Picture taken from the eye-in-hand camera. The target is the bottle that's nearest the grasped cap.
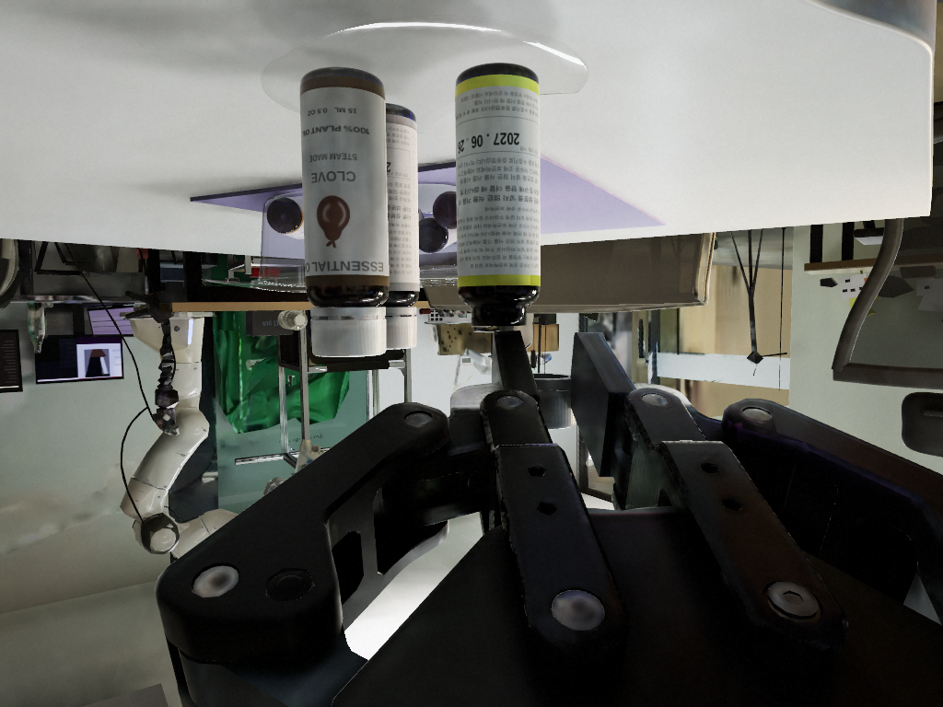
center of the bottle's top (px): [499, 325]

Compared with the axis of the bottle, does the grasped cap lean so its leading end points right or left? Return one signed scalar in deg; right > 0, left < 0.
1
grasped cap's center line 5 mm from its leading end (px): [540, 393]
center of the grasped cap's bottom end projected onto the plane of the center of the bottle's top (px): [540, 325]

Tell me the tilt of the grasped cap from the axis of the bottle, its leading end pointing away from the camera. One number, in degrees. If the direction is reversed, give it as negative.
1

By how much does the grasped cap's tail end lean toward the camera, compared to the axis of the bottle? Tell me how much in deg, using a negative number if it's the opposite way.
1
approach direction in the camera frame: [-0.01, -1.00, -0.07]
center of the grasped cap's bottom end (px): [540, 376]

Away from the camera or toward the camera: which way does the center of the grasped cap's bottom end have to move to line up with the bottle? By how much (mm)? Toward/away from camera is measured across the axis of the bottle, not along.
Unclear from this view: somewhere between 8.0 mm toward and 19.0 mm away. I'd look again from closer, or from another side.
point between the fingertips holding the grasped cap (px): [544, 366]
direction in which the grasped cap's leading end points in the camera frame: [0.01, -1.00, -0.05]
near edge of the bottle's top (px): [498, 326]
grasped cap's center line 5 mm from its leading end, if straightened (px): [540, 393]
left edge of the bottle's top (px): [471, 325]

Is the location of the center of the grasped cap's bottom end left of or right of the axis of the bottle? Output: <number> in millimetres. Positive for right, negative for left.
11.7

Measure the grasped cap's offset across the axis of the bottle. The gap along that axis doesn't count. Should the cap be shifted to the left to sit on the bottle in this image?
Yes
